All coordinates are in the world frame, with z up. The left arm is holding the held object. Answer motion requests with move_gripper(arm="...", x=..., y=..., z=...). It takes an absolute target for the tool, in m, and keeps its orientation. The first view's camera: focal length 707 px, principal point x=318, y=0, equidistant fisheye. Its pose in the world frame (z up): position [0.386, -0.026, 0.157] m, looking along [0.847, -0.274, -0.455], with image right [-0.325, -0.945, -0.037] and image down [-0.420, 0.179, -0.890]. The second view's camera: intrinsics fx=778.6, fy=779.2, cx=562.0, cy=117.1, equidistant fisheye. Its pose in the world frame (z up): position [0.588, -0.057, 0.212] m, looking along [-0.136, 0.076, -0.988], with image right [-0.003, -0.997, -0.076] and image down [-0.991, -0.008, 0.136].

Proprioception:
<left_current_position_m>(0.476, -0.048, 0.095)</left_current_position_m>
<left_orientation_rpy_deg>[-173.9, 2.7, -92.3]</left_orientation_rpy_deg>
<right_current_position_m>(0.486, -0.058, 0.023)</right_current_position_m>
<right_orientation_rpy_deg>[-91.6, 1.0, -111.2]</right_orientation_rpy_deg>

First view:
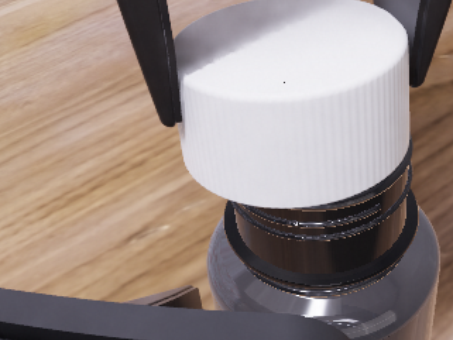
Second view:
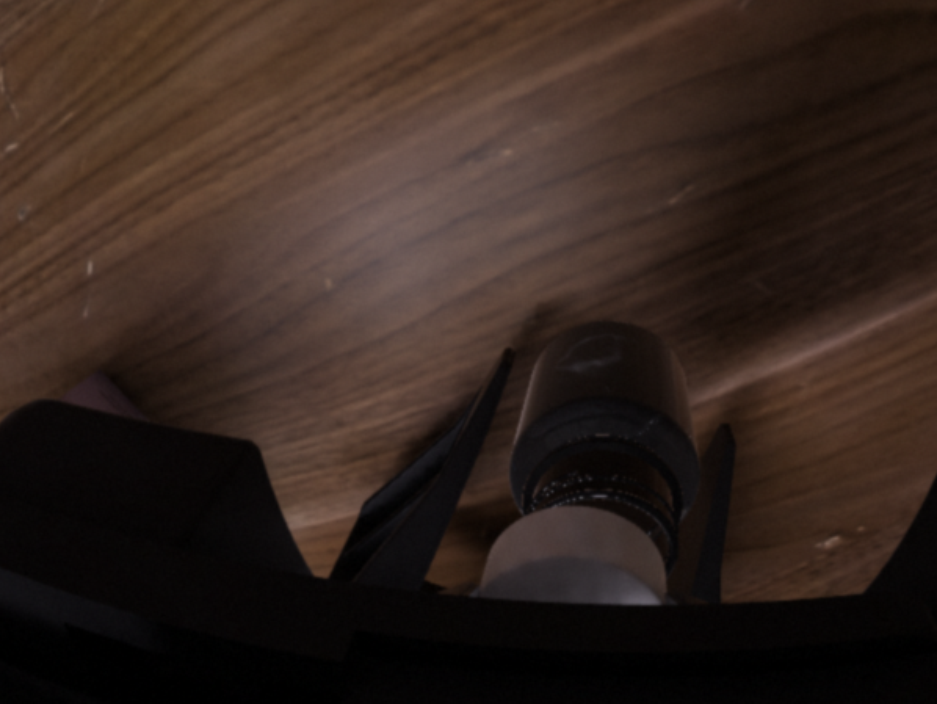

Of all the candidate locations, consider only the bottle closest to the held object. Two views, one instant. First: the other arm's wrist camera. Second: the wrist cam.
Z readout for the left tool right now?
0.095 m
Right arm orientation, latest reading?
[-91.6, 1.0, -111.2]
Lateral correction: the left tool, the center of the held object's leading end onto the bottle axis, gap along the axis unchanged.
move_gripper(arm="left", x=0.480, y=-0.053, z=0.095)
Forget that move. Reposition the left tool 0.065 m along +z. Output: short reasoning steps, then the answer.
Now at (0.476, -0.048, 0.095)
Move by (0.000, 0.000, 0.065)
x: 0.476 + 0.000 = 0.476
y: -0.048 + 0.000 = -0.048
z: 0.095 + 0.065 = 0.160
Final answer: move_gripper(arm="left", x=0.476, y=-0.048, z=0.160)
